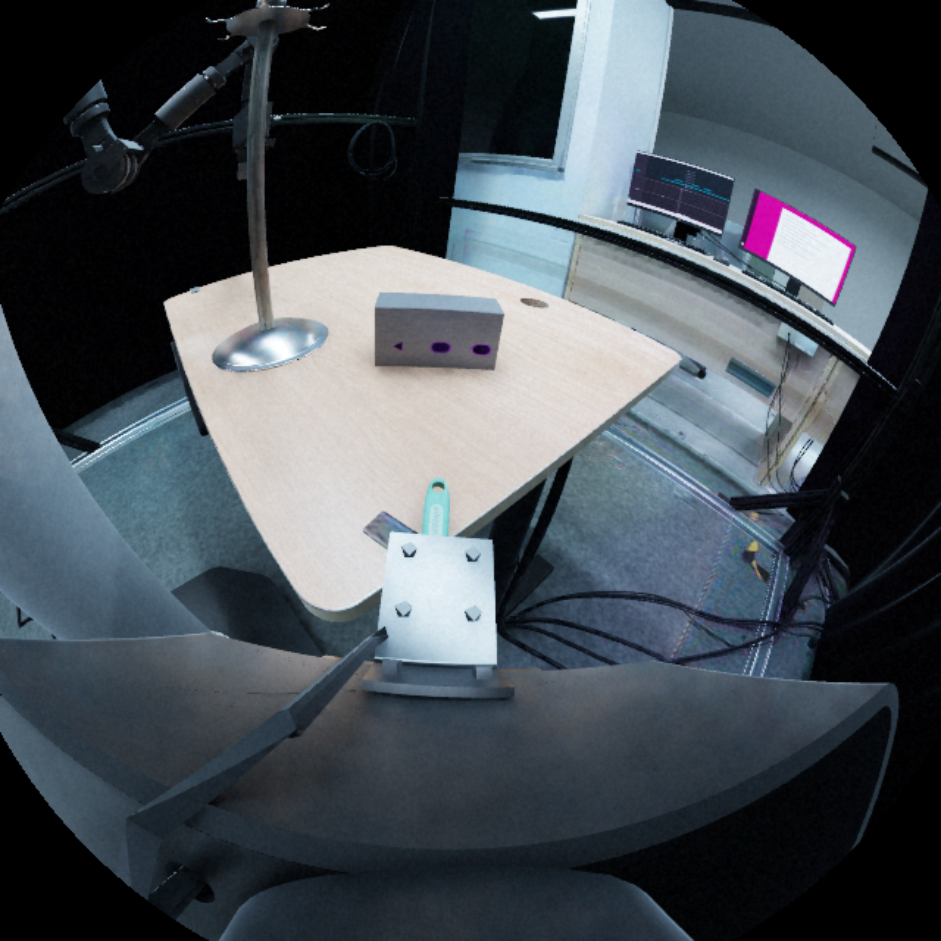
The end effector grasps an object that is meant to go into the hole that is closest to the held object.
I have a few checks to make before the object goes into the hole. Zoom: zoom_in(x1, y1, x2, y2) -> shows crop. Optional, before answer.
zoom_in(230, 250, 550, 570)
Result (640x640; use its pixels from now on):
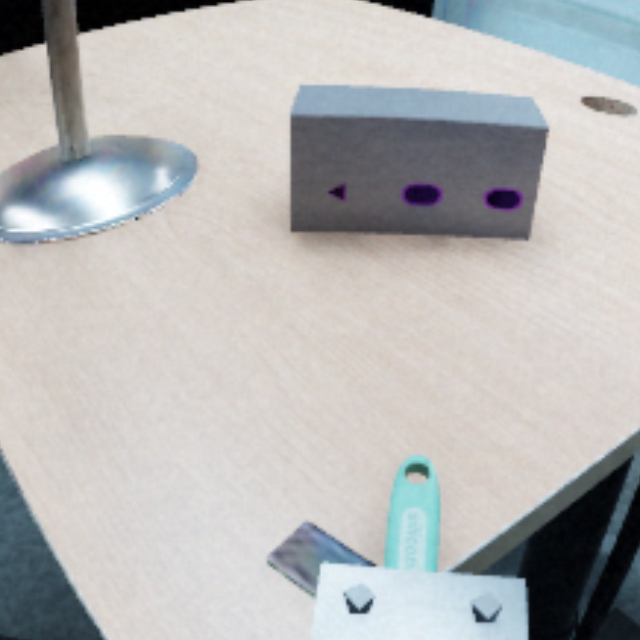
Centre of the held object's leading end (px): [418, 456]
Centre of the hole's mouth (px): [422, 194]
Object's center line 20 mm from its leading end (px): [414, 513]
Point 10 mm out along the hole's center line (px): [423, 203]
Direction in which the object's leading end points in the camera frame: [0.01, -0.79, 0.61]
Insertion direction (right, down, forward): [-0.11, -0.70, 0.71]
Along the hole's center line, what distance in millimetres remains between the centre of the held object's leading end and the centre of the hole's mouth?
Unclear at this size: roughly 147 to 185 mm. A closer look would help.
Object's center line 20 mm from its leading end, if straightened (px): [422, 507]
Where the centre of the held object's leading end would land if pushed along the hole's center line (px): [401, 198]
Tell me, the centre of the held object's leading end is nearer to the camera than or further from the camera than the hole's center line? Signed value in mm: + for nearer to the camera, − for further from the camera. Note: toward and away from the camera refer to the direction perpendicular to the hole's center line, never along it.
-0.8
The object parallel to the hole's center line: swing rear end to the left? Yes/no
No
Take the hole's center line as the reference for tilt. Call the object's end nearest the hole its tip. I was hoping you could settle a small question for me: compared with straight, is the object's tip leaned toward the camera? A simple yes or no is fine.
Yes
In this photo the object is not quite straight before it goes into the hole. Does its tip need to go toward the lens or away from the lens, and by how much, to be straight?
Away from the lens, 8°
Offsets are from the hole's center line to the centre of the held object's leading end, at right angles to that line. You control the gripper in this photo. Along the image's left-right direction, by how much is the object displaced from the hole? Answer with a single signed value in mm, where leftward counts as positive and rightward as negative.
+10.2 mm
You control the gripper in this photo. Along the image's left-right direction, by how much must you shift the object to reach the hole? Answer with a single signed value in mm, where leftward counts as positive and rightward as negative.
-10.2 mm
